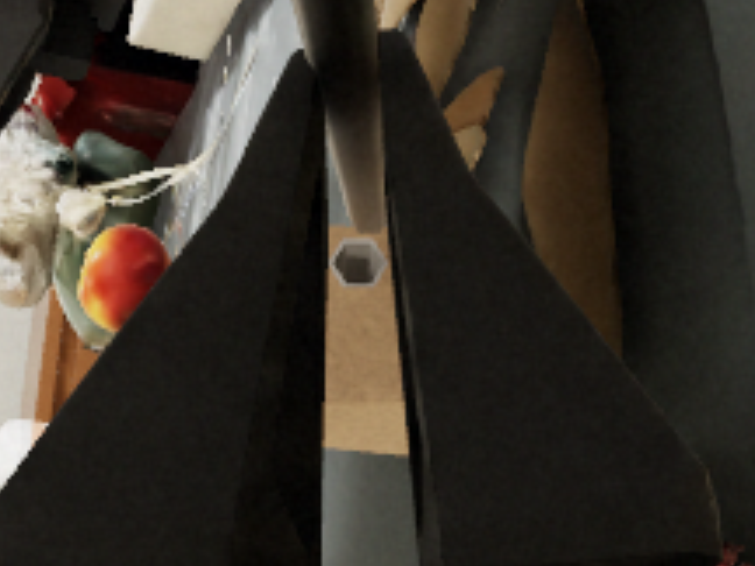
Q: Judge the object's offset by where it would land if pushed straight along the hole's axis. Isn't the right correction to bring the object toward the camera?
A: No

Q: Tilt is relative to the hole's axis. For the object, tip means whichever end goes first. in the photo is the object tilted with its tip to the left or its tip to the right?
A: right

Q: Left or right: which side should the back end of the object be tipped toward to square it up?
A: Right

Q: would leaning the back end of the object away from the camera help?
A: yes

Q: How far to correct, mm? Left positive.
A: 2.1 mm

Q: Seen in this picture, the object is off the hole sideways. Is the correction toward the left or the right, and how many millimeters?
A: Toward the left, 2.1 mm
